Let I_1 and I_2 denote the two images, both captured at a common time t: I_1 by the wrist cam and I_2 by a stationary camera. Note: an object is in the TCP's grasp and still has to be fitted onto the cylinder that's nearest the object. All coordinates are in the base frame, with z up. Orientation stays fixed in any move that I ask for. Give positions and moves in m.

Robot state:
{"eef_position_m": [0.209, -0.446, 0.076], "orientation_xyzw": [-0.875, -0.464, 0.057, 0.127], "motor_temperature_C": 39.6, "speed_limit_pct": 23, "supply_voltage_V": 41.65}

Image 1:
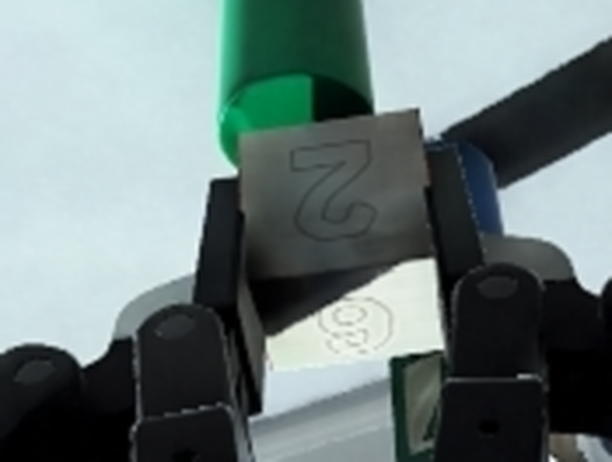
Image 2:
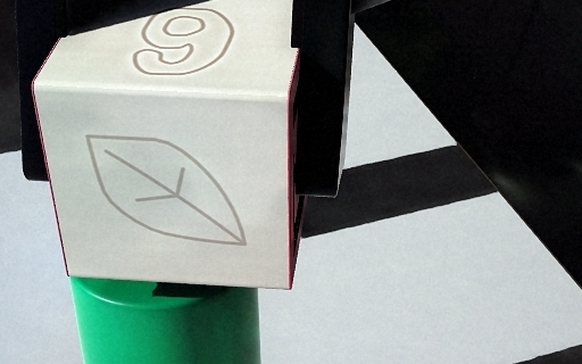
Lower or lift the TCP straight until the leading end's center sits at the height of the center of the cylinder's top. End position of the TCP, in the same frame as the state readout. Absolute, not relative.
[0.209, -0.446, 0.069]
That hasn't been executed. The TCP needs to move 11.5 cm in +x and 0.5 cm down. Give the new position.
[0.324, -0.446, 0.071]
